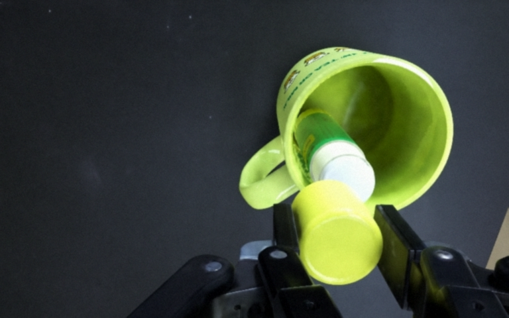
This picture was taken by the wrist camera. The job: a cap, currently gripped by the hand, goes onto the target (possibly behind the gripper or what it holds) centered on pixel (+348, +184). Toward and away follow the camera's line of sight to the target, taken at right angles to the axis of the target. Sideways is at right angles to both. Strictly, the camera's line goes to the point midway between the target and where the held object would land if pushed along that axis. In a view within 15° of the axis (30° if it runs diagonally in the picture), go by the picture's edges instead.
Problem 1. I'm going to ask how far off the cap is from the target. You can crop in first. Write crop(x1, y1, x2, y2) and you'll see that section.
crop(220, 70, 420, 270)
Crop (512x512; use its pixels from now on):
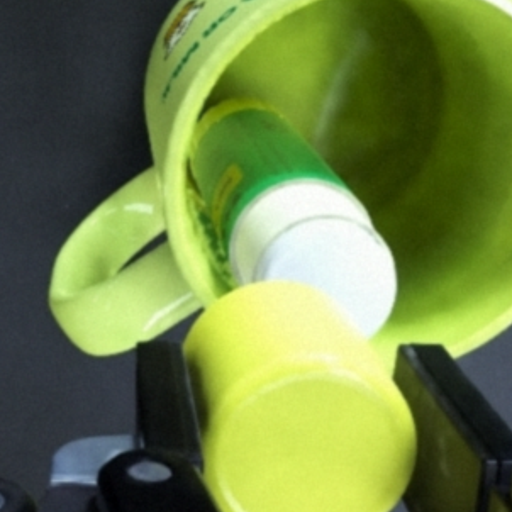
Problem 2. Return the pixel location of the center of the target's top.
[329, 293]
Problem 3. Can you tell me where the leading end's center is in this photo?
[272, 368]
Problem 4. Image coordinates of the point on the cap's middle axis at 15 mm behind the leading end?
[289, 410]
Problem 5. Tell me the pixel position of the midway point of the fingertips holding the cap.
[282, 398]
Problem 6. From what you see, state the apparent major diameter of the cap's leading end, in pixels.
190
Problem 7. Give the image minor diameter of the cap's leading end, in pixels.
171
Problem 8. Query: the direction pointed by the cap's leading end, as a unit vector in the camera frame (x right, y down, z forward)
[-0.01, -0.29, 0.96]
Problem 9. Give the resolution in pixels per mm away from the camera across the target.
5.0
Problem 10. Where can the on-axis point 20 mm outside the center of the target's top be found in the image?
[355, 338]
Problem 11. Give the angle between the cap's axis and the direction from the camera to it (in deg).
26
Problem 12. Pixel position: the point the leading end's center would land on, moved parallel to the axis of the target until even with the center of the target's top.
[251, 314]
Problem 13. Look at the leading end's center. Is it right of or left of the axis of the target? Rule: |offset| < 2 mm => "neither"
Left
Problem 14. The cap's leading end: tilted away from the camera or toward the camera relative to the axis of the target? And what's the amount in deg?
1° away
